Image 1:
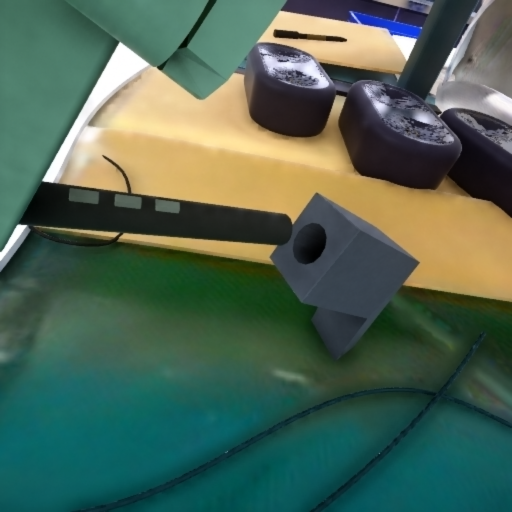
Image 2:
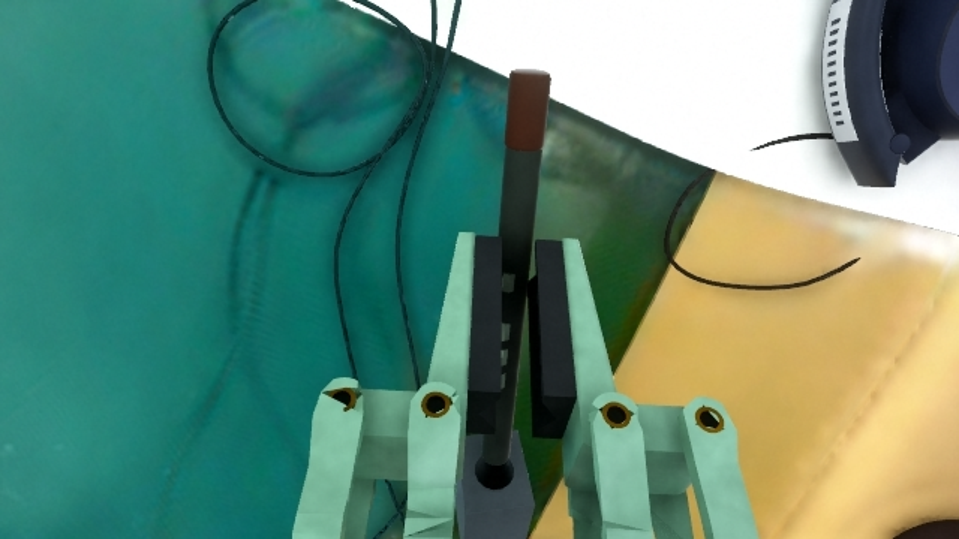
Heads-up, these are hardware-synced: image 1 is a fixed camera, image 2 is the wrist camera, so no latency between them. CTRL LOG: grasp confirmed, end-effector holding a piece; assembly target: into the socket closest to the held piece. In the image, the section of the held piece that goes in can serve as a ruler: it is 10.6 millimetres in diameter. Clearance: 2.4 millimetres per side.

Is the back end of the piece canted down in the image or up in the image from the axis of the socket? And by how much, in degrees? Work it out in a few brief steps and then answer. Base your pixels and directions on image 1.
Leading end at (285, 229)
50 mm back along its center line: (120, 212)
If it were straight, that would be at (137, 165)
The difference has a component of 50.9 px down in the image
At about 4.09 px/mm, that's 50.9 / 4.09 = 12.4 mm
Its back end leans asin(12.4 / 50) = 14° that way, so its leading end points up in the image
Answer: Down, 14 degrees
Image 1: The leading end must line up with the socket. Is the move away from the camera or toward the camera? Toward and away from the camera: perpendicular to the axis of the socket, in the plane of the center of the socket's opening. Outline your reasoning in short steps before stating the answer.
Image 1: leading end at (285, 229), socket at (308, 243)
Image 2: leading end at (495, 456), socket at (494, 470)
Let g be the gap along the axis, d the offset away from image 1's camera, and s the offset downward in image 1
s ≈ -1.1 mm
In image 1 it looks 8.7 mm out along the axis: 0.69 g + 0.72 d = 8.7
In image 2 it looks -0.3 mm across the axis (right is positive): 0.81 d - 0.59 s = -0.3
Solving: g = 13.8 mm, d = -1.2 mm
Answer: Away
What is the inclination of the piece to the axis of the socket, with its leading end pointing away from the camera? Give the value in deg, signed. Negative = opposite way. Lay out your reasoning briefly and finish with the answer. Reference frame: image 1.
If it were straight, the piece would be seen about 49° from end-on
It's seen about 58° from end-on
Its back end leans 58 - 49 = 9° away from the camera, so its leading end points toward the camera
Answer: -9
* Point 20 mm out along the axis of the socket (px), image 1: (268, 226)
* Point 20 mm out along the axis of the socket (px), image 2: (498, 444)
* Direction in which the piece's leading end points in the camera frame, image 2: [-0.05, 0.89, 0.45]
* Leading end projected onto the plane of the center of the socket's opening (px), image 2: (492, 474)
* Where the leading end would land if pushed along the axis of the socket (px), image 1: (312, 241)
